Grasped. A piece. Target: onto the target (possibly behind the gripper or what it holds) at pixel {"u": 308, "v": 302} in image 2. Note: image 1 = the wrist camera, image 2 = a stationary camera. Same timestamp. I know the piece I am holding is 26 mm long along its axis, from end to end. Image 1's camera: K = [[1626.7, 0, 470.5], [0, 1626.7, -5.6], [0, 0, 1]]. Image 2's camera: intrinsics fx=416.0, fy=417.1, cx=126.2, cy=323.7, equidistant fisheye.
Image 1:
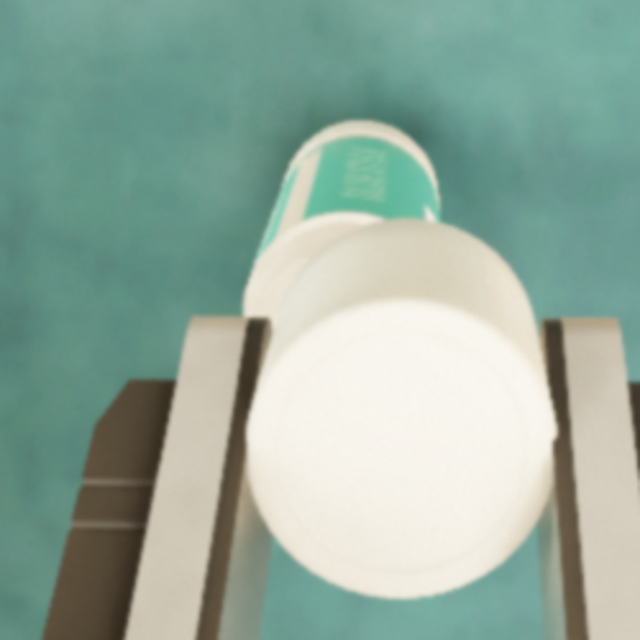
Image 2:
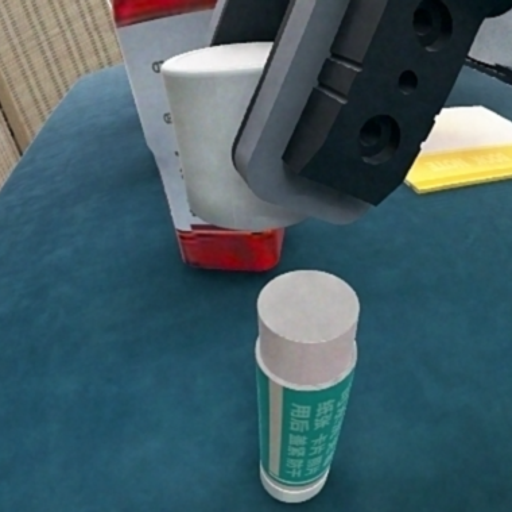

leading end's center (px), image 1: x=406, y=346
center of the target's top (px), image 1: x=341, y=348
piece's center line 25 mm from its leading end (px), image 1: x=401, y=448
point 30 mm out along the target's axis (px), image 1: x=327, y=444
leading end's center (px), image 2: x=255, y=194
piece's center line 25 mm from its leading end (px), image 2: x=239, y=59
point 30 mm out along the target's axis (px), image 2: x=305, y=169
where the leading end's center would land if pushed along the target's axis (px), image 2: x=265, y=289
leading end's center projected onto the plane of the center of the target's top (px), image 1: x=406, y=284
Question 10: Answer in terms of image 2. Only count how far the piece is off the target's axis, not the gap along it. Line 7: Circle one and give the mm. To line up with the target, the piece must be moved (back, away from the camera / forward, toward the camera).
Forward, toward the camera, 4.2 mm
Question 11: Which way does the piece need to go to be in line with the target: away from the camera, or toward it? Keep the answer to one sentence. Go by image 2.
It needs to go toward the camera.
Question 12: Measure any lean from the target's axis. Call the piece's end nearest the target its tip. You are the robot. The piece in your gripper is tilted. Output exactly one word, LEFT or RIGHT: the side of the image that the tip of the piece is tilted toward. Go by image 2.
LEFT
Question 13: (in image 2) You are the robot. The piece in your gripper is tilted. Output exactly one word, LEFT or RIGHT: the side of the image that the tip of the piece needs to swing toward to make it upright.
RIGHT
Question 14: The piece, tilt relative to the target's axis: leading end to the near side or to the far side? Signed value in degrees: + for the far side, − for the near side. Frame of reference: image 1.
-2.4
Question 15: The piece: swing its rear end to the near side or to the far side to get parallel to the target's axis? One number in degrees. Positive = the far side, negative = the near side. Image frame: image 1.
-2.4
